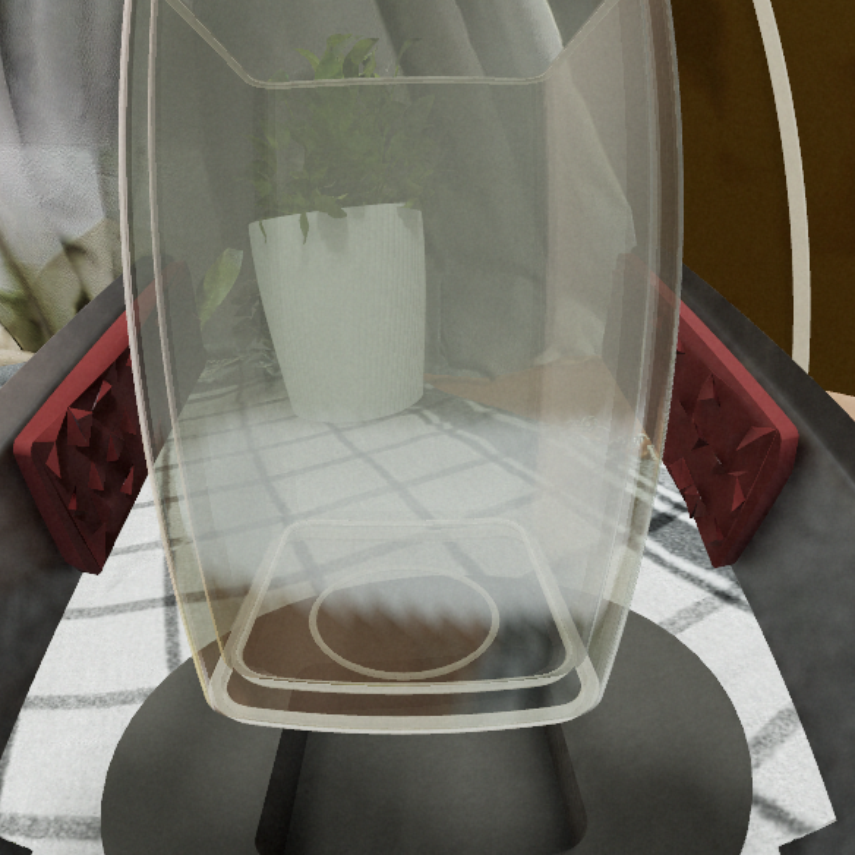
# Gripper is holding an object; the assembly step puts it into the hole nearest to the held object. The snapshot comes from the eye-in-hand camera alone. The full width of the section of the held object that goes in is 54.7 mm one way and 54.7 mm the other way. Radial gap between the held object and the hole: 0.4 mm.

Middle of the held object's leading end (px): (404, 617)
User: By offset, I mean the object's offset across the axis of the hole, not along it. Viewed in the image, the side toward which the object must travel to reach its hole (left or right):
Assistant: Left
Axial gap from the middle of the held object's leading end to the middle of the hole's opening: 33.4 mm
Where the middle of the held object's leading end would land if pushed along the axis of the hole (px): (420, 734)
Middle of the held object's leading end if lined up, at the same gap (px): (401, 633)
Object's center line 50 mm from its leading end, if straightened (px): (366, 322)
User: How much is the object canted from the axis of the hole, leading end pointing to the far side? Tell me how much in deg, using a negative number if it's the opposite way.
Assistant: -0.9
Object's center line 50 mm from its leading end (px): (402, 318)
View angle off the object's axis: 51.2 deg
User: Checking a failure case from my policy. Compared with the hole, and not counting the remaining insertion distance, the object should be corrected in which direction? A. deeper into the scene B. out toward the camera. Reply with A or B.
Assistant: B
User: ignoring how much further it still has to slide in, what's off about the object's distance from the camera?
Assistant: it's too far
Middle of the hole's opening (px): (418, 750)
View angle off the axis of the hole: 36.1 deg
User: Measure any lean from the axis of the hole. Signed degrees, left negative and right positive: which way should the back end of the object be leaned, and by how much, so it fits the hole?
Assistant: -5.7°
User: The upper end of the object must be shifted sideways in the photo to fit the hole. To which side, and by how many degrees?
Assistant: Left, 5.7°
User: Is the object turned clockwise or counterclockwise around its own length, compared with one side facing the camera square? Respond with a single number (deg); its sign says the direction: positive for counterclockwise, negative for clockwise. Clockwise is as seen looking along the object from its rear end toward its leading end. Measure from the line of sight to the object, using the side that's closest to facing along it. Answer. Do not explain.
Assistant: +0.1
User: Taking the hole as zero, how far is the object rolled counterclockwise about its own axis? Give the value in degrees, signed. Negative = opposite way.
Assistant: +0.3
